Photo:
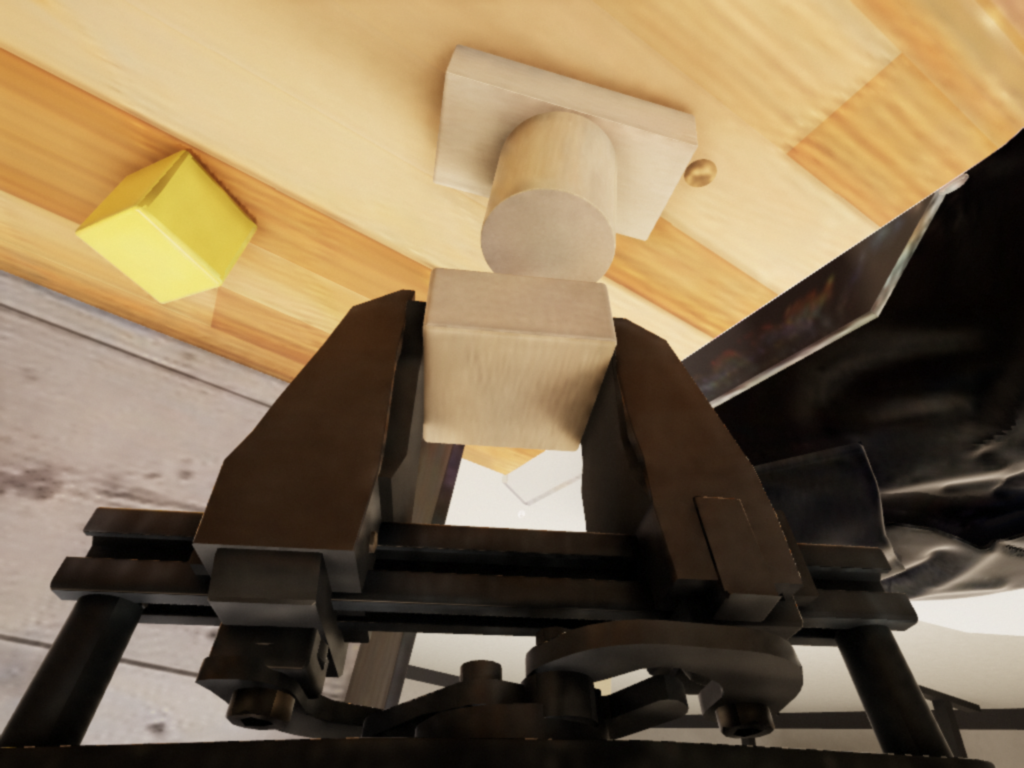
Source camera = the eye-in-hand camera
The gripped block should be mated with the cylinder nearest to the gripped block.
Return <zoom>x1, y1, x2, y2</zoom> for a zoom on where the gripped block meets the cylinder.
<zoom>340, 140, 670, 470</zoom>
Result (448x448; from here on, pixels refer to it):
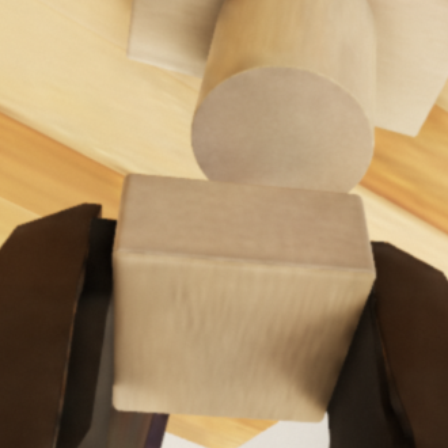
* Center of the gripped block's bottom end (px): [231, 270]
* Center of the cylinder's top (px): [280, 147]
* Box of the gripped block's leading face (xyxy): [121, 169, 364, 348]
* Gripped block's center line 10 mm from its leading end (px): [231, 323]
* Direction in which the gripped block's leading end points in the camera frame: [-0.01, -0.75, 0.66]
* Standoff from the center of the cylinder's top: 27 mm
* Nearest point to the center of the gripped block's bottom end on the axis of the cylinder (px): [263, 273]
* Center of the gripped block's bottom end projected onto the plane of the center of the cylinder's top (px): [252, 144]
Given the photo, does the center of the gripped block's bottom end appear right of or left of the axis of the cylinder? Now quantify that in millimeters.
5 mm left
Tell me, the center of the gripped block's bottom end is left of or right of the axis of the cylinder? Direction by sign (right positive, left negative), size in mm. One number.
-5
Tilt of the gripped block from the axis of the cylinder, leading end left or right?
Left
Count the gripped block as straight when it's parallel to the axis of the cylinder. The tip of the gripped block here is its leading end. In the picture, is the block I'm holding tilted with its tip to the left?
Yes
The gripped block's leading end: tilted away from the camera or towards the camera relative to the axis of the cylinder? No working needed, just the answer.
Away
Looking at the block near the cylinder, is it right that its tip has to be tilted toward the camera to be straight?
Yes
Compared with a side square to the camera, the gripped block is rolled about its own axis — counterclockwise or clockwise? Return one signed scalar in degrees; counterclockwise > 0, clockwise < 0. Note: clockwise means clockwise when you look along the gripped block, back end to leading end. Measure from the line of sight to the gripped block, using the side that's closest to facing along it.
-7
